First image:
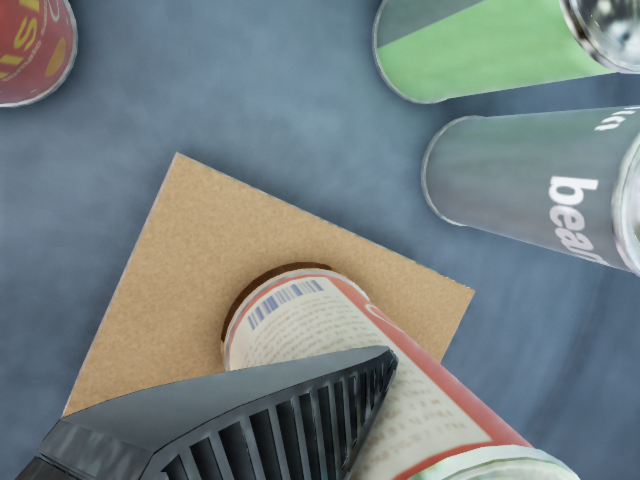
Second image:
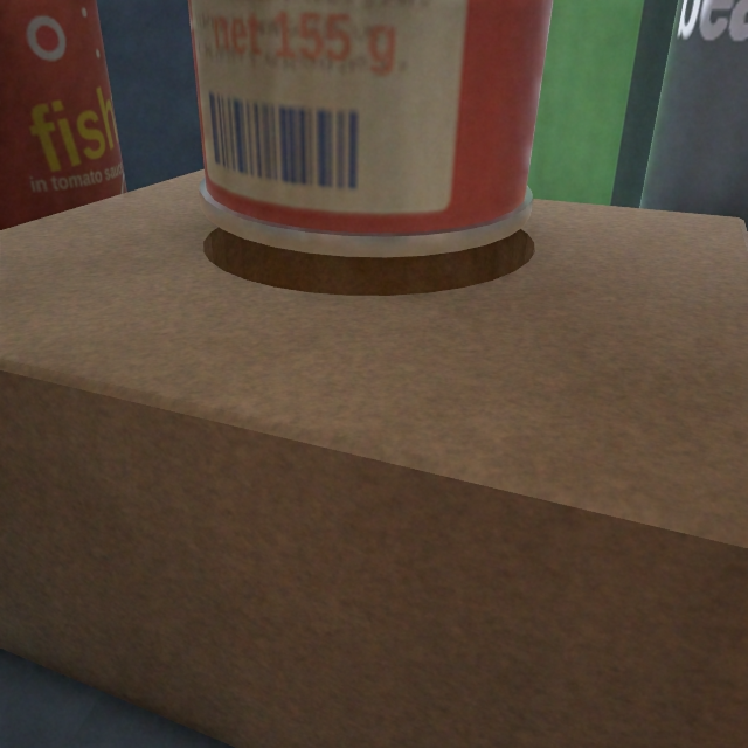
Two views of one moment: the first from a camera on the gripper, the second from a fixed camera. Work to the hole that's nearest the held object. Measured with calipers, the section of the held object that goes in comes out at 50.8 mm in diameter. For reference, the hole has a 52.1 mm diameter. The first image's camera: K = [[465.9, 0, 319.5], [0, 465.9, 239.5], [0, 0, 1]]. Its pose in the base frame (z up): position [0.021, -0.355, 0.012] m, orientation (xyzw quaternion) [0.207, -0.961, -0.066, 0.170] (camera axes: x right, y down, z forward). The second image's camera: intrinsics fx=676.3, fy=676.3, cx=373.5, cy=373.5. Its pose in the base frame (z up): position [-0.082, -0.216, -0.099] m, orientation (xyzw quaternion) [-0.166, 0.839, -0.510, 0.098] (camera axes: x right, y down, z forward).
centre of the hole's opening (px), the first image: x=300, y=337
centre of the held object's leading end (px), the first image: x=303, y=343
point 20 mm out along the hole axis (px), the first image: x=317, y=364
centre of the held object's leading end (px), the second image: x=366, y=200
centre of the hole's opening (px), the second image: x=369, y=237
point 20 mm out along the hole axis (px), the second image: x=369, y=104
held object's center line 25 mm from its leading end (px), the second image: x=370, y=22
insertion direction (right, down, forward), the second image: [-0.01, 0.89, 0.46]
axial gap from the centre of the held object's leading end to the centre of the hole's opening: 5.8 mm
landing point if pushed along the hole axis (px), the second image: x=366, y=236
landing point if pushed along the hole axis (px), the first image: x=298, y=336
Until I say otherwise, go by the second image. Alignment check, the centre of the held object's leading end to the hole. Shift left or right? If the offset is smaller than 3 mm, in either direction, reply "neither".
neither
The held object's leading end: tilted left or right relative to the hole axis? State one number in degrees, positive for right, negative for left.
-1.3
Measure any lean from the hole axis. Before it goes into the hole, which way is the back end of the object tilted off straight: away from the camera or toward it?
The back end is tilted 3.1° toward the camera.
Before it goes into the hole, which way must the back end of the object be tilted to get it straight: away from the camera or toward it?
The back end must be tilted 3.1° away from the camera.
